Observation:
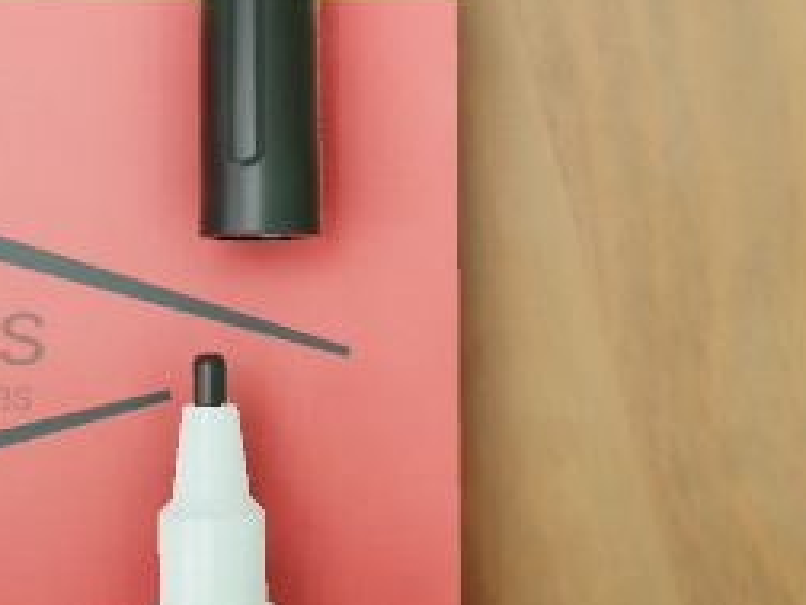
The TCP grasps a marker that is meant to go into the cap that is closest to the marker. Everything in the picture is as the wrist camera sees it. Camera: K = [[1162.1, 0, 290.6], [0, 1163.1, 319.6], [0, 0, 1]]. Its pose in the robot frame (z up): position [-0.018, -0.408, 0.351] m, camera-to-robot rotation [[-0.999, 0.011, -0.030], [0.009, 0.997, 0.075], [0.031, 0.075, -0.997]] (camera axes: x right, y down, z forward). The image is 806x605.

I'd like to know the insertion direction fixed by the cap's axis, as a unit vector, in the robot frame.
[0.00, -1.00, -0.06]
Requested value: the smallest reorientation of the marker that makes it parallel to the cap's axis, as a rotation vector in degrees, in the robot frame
[-3, 0, 0]
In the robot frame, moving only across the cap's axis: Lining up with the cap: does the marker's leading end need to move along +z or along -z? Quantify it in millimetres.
Can't tell exactly from this view: probably between 33 mm -z and 3 mm -z. I'd look again from closer, or from another side.
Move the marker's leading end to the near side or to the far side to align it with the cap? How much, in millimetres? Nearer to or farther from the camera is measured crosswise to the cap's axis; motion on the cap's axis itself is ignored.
Hard to tell from this view: somewhere between 5 mm to the near side and 23 mm to the far side. A closer look or another angle would help.
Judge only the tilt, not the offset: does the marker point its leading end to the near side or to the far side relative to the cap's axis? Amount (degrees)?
3° to the far side
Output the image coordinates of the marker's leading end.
[209, 353]
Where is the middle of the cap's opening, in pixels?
[261, 237]
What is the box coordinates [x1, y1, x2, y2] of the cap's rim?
[211, 235, 310, 240]
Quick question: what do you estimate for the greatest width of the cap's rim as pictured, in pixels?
99
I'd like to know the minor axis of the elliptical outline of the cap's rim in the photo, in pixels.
5
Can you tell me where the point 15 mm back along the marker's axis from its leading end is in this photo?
[211, 484]
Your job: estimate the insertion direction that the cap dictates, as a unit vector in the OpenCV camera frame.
[-0.01, -1.00, -0.02]
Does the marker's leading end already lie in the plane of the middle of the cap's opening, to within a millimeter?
No
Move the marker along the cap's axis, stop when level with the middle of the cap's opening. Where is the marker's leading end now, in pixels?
[207, 234]
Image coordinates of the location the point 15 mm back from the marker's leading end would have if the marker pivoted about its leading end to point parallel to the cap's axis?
[210, 484]
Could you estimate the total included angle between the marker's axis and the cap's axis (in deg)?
3
